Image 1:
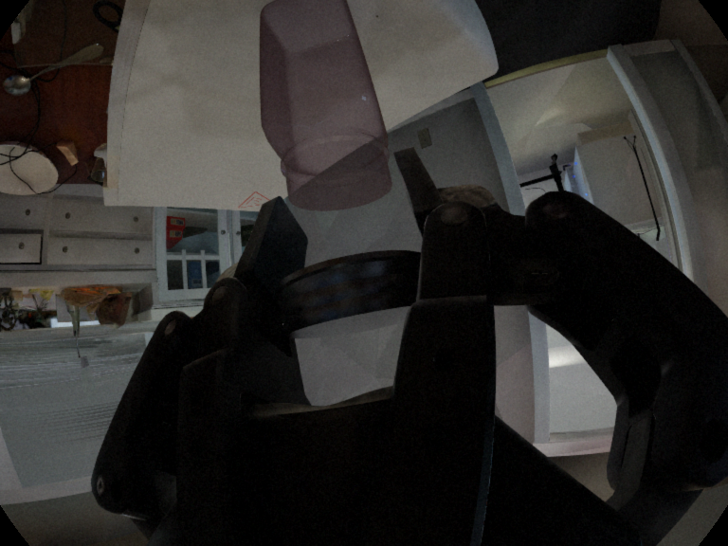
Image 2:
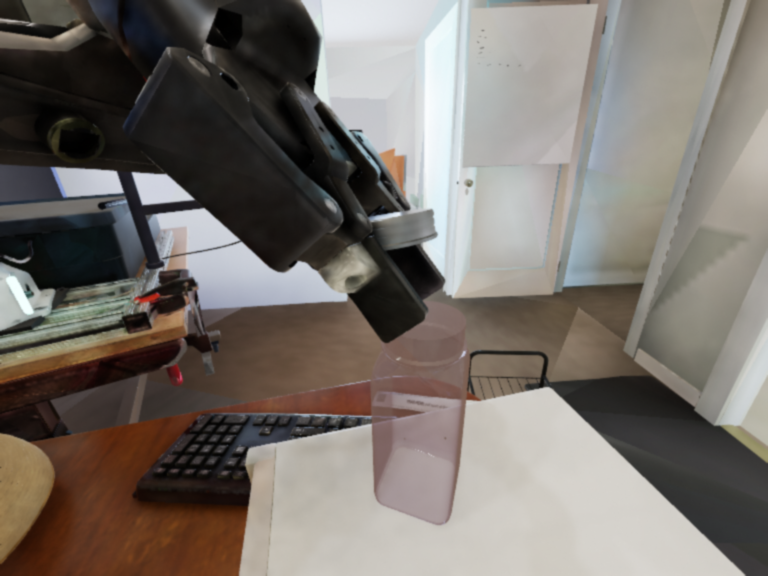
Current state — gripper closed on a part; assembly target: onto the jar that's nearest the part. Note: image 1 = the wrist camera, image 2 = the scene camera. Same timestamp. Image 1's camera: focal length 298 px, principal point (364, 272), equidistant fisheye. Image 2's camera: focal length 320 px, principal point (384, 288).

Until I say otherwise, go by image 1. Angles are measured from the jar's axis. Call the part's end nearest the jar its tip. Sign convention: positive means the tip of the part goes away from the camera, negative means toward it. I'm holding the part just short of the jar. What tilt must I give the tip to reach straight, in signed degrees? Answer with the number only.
-10.4

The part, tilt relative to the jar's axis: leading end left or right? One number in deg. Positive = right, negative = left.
-2.5

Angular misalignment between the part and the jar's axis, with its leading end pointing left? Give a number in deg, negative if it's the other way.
2.5

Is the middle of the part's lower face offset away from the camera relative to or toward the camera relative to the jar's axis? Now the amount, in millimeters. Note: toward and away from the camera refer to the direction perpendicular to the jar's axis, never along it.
18.7 mm toward

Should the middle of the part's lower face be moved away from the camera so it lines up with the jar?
yes
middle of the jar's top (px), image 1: (341, 193)
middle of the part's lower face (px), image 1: (355, 281)
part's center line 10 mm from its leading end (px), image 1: (361, 317)
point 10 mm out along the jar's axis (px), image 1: (344, 220)
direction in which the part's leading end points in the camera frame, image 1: [-0.19, -0.94, 0.27]
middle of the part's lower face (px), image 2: (388, 242)
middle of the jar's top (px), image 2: (424, 317)
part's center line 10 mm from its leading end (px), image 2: (385, 220)
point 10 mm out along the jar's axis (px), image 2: (424, 298)
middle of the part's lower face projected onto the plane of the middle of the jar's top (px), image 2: (390, 308)
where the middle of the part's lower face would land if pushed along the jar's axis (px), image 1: (339, 170)

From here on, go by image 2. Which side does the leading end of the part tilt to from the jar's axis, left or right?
right

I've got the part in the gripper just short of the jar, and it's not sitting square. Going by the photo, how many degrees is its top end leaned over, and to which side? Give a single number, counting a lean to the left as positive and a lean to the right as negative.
7.6°

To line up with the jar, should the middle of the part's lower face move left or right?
right

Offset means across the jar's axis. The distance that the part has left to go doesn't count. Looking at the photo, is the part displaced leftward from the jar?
Yes
